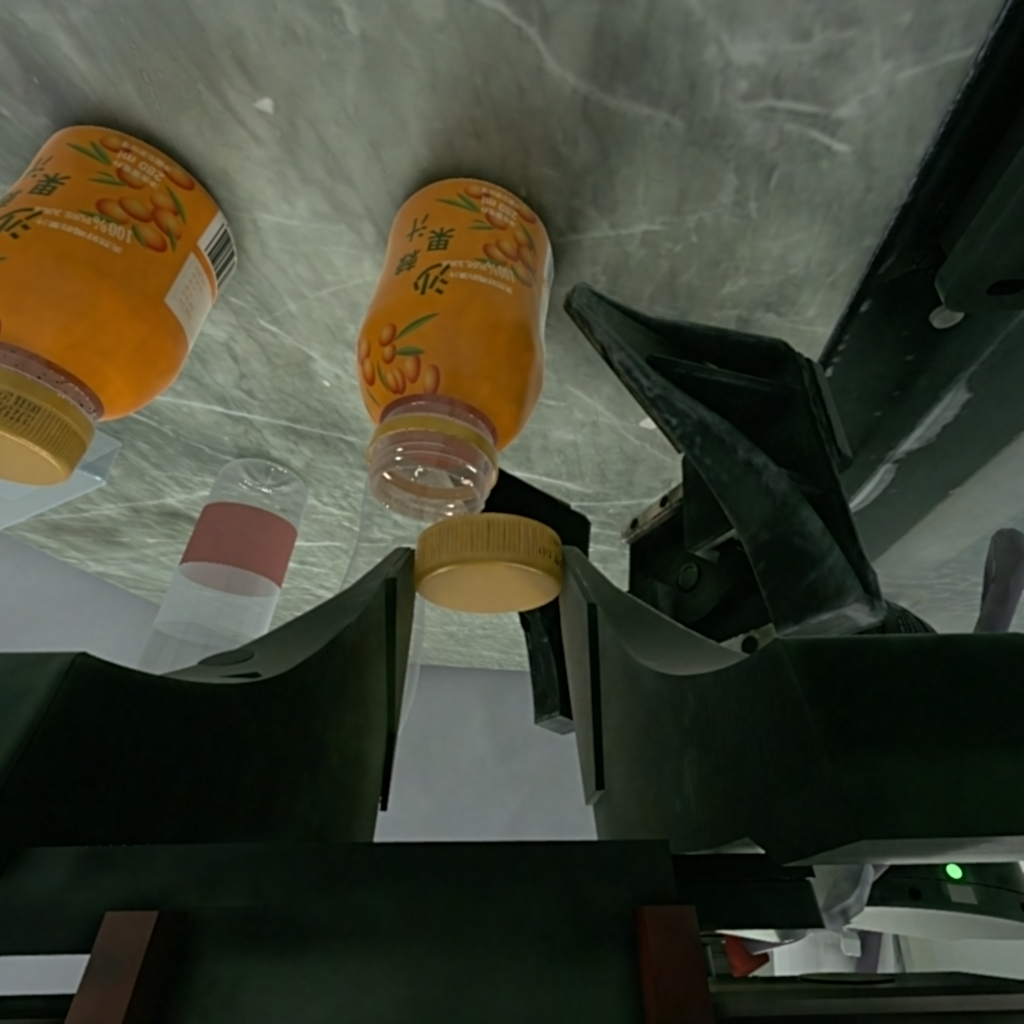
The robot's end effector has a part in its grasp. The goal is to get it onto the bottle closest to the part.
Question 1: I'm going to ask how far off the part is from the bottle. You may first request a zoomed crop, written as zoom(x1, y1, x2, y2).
zoom(370, 280, 850, 760)
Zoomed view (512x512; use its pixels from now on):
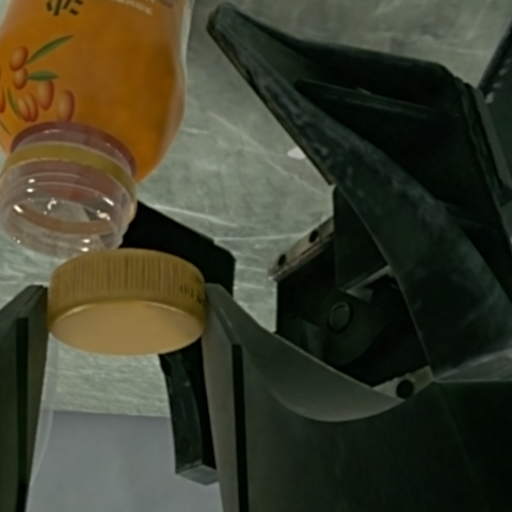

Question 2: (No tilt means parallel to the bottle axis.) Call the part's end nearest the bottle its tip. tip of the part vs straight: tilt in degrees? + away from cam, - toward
+2°

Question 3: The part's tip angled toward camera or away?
away

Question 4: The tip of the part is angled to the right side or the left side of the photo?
It is angled to the left side.

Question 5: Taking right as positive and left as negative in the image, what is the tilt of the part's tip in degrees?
-5°

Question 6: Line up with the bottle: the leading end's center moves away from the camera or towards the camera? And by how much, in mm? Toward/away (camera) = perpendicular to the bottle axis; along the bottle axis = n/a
5.6 mm away

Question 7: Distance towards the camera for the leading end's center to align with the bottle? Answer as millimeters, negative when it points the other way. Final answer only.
-5.6

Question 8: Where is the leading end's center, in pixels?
(126, 286)

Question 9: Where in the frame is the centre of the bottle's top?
(60, 232)

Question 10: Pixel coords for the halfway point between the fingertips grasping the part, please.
(127, 281)

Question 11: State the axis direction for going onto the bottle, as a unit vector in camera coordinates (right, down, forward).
[0.08, -0.87, 0.48]

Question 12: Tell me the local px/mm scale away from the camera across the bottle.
1.7

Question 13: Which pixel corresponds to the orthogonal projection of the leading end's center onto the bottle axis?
(51, 283)

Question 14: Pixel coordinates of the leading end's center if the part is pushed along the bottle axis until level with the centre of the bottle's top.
(133, 233)
